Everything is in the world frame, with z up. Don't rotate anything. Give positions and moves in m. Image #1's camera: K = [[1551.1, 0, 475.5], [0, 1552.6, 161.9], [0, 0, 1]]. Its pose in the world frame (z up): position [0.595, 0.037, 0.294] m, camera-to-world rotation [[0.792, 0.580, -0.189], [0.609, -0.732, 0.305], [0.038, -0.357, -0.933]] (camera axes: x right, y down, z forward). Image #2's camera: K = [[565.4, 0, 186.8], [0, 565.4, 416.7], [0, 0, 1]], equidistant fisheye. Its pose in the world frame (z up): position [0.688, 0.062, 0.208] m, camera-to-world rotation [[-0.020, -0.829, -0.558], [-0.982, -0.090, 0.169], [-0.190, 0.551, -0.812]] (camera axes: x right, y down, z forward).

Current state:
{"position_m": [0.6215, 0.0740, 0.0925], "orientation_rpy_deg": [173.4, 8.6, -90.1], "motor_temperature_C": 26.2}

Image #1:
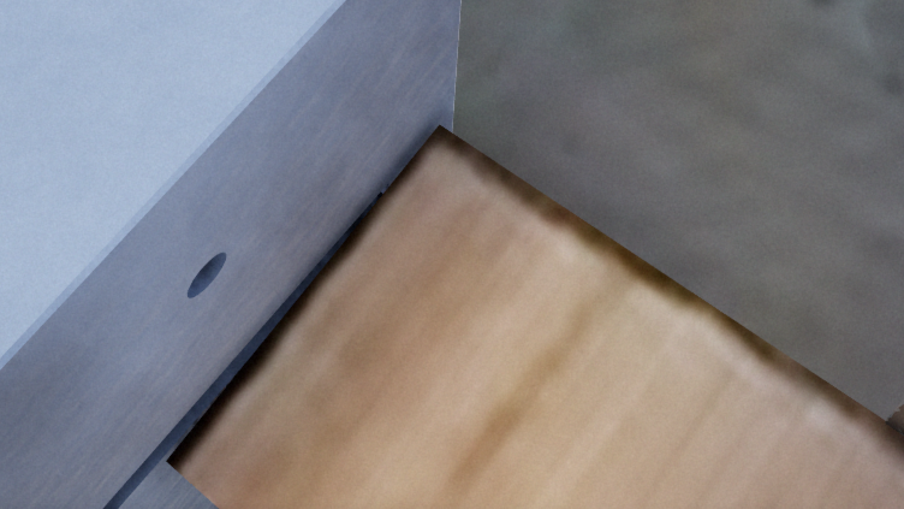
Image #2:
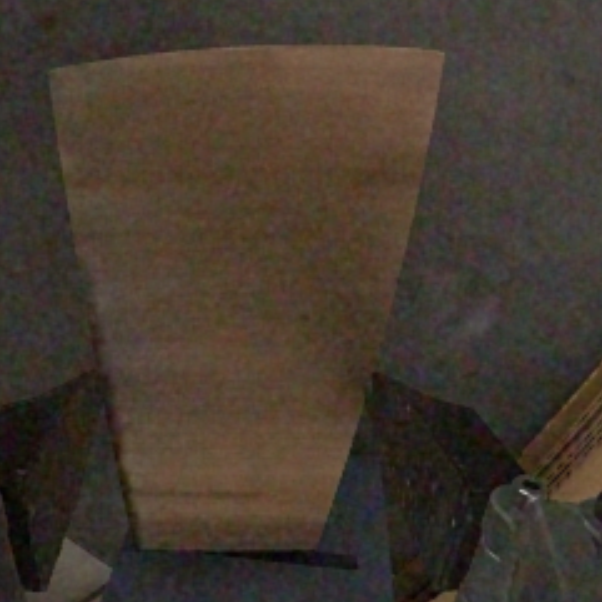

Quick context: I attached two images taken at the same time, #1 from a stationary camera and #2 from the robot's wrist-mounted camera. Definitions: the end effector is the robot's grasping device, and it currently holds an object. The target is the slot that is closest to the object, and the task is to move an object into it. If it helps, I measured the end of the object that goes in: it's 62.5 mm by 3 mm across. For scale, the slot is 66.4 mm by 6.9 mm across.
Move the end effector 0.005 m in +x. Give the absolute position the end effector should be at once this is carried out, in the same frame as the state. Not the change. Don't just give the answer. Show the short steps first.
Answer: Now at [0.6215, 0.0740, 0.0925]
Move by [0.0050, 0.0000, 0.0000]
x: 0.6215 + 0.0050 = 0.6265
y: 0.0740 + 0.0000 = 0.0740
z: 0.0925 + 0.0000 = 0.0925
Answer: [0.6265, 0.0740, 0.0925]
